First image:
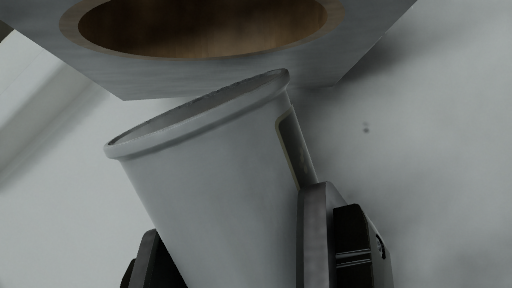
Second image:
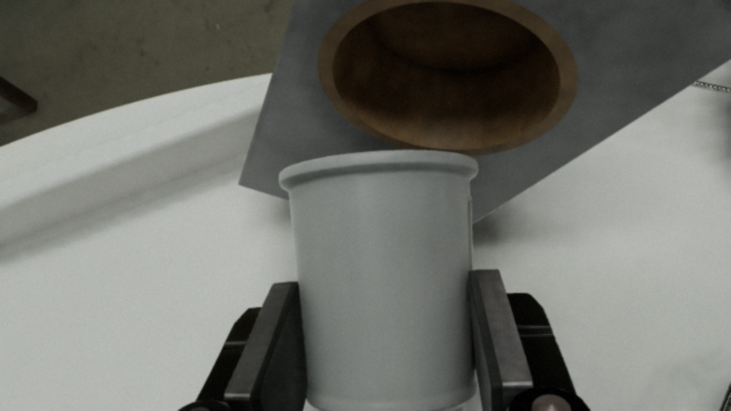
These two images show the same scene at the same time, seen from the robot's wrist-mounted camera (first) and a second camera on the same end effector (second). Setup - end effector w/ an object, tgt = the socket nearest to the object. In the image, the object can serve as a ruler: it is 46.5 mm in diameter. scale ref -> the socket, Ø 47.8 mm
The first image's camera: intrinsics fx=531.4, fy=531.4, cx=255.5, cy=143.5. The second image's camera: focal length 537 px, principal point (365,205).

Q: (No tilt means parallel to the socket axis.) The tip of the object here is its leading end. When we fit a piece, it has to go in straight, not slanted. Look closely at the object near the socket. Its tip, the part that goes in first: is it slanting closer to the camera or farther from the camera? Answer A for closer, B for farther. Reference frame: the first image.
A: A
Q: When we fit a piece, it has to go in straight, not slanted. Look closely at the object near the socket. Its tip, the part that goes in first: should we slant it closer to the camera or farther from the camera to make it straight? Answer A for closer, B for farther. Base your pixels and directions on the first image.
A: B
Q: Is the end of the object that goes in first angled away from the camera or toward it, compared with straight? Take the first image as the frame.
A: toward
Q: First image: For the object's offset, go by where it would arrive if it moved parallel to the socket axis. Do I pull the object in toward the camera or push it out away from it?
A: Pull it in toward the camera, 21.5 mm.
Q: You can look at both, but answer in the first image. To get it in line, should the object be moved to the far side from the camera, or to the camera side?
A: To the camera side, 21.5 mm.
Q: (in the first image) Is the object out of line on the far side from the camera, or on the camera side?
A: On the far side from the camera, 21.5 mm.
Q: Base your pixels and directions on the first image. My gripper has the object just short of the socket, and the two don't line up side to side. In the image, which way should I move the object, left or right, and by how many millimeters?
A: Right, 3.3 mm
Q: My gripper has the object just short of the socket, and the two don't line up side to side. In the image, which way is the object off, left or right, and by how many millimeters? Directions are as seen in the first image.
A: Left, 3.3 mm
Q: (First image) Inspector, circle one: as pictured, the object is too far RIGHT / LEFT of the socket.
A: Left
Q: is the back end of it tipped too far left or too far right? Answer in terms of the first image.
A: right
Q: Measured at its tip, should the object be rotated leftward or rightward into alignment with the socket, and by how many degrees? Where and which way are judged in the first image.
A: Rightward, 20°
